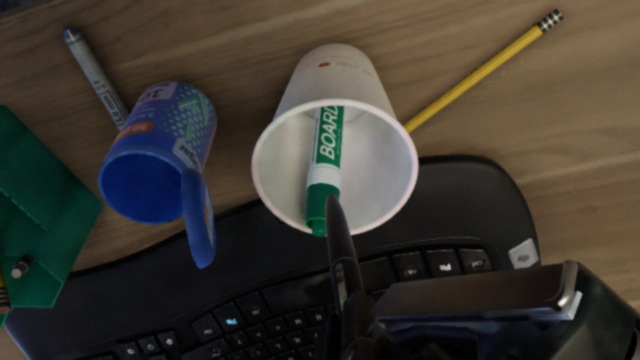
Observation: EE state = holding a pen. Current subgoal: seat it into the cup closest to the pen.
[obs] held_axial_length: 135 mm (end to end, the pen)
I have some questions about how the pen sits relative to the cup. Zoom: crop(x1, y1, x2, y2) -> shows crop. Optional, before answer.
crop(150, 0, 460, 310)
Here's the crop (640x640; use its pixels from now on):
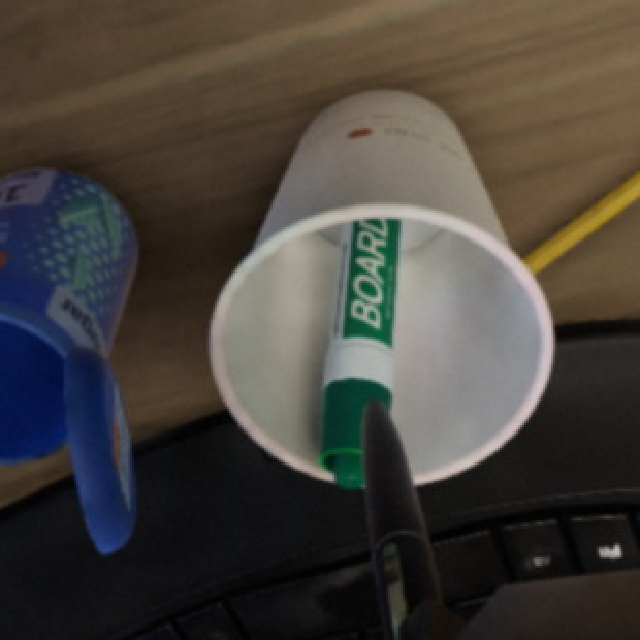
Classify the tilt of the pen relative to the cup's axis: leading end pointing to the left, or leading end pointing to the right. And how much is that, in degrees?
Left, 4°
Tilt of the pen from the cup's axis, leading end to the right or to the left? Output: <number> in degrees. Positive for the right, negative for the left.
-4
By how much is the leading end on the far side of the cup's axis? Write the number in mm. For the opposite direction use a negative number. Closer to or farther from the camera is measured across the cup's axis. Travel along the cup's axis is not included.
-5.9
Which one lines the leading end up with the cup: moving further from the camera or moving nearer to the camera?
Further
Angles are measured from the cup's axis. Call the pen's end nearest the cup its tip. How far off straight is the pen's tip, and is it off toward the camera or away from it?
16°, away from the camera
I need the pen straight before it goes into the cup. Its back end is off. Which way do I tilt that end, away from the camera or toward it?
Away from the camera.
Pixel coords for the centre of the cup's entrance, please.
(381, 360)
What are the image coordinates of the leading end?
(374, 408)
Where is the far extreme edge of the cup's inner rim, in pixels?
(381, 480)
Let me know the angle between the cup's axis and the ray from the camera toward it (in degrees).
36°
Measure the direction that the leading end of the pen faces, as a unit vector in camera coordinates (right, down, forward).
[-0.05, -0.35, 0.94]
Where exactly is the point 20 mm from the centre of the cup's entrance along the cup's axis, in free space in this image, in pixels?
(381, 408)
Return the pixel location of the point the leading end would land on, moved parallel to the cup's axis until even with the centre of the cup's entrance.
(374, 341)
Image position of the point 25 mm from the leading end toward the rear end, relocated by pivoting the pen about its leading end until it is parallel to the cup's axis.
(374, 479)
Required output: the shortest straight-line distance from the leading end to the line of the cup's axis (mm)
6.1 mm
